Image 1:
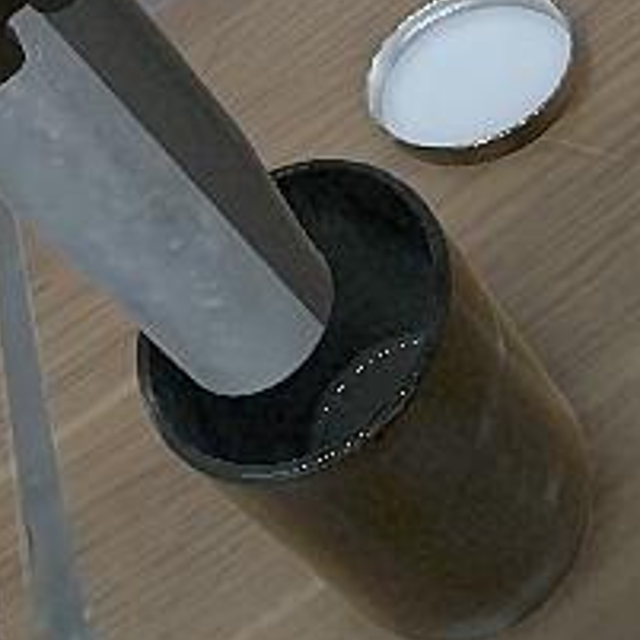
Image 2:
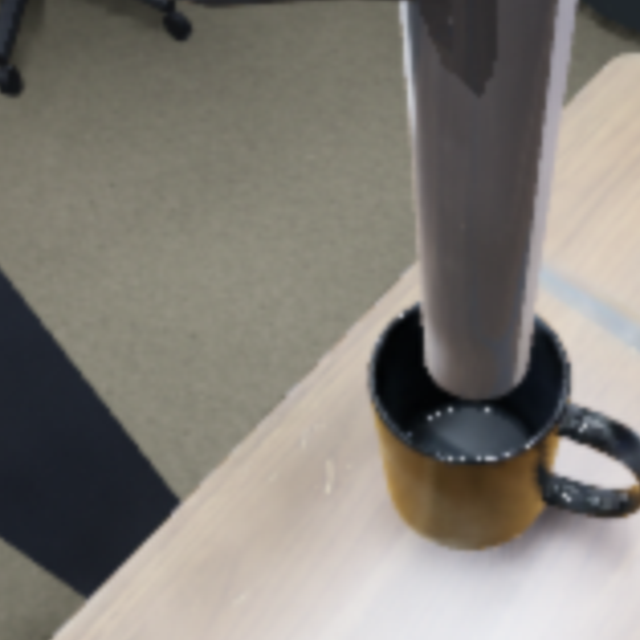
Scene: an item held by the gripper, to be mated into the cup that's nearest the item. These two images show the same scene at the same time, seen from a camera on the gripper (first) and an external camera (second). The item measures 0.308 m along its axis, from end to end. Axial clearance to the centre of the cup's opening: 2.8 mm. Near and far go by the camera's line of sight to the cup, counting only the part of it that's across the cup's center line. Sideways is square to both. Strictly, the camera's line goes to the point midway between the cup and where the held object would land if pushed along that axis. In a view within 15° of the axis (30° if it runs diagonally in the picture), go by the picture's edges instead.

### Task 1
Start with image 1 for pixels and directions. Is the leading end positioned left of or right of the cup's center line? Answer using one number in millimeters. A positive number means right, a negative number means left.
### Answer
-6.8

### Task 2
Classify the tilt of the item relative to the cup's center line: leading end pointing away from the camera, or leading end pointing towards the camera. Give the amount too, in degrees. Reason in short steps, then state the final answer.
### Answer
Leading end at (255, 311)
50 mm back along its center line: (150, 200)
If it were straight, that would be at (150, 200)
The difference has a component of 0.1 px towards the camera
At about 2.68 px/mm, that's 0.1 / 2.68 = 0.0 mm
Its top leans asin(0.0 / 50) = 0° that way
Answer: 0 degrees

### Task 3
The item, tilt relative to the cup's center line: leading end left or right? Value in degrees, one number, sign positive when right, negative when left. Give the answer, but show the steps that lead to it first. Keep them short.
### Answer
Leading end at (255, 311)
50 mm back along its center line: (150, 200)
If it were straight, that would be at (150, 200)
The difference has a component of 0.2 px left
At about 4.28 px/mm, that's 0.2 / 4.28 = 0.0 mm
Its top leans asin(0.0 / 50) = 0° that way
Answer: 0
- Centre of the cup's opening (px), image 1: (279, 299)
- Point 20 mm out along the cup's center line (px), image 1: (241, 257)
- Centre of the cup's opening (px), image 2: (470, 372)
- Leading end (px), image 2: (477, 357)
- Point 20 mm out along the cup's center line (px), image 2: (471, 345)
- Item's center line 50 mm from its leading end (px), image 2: (479, 282)
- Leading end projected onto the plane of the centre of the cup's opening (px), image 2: (477, 361)
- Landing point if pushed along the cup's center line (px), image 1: (260, 317)
